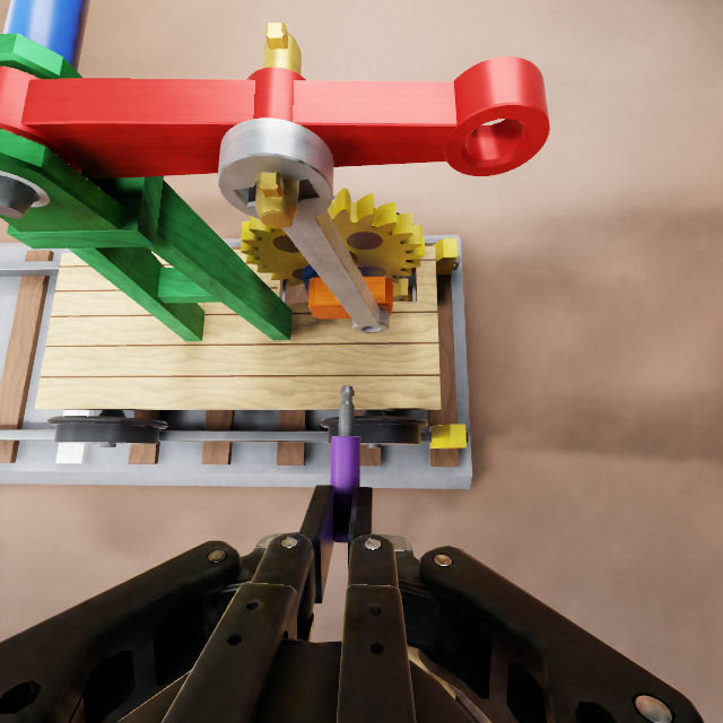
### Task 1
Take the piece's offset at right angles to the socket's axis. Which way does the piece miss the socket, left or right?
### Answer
left
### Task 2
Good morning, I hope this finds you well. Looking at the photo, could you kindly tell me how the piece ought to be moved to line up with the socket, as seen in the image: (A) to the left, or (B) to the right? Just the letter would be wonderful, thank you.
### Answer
B
